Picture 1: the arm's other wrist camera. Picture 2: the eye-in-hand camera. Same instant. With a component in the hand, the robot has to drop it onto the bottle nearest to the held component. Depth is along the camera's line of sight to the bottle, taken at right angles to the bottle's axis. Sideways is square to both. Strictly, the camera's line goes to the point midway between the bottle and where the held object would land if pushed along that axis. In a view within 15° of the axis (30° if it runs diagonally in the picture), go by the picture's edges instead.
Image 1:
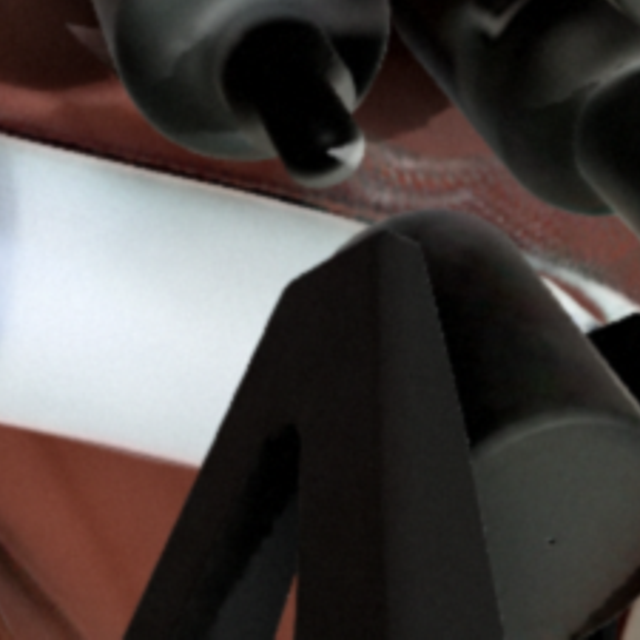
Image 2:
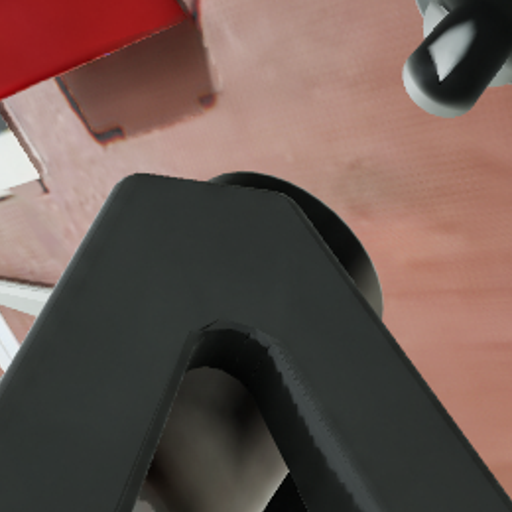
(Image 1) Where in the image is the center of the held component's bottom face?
[413, 312]
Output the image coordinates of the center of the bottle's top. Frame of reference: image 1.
[323, 150]
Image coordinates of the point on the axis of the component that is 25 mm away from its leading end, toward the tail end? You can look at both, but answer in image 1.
[532, 510]
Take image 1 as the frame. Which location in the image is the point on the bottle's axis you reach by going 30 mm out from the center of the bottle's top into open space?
[415, 307]
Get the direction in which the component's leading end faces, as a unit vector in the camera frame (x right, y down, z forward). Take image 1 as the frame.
[-0.28, -0.37, 0.88]
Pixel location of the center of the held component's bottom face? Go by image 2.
[281, 266]
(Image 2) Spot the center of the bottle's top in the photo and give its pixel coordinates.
[439, 82]
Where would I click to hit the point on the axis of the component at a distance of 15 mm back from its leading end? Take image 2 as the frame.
[187, 379]
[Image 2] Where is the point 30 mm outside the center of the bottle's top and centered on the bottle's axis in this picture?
[315, 237]
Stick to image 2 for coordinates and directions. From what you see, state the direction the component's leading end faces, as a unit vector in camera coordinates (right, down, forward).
[0.53, -0.42, 0.74]
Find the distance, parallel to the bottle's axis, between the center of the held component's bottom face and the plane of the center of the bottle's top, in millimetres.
33.3 mm
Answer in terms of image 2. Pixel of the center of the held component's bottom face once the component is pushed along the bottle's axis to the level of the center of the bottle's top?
[424, 91]
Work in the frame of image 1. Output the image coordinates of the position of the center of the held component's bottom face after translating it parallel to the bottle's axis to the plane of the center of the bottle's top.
[310, 136]
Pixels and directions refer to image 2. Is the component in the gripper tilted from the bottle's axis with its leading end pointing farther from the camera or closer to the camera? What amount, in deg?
0°
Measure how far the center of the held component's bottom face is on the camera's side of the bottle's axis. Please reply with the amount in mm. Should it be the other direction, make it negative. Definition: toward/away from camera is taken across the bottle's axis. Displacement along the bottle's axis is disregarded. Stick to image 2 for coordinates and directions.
-2.3
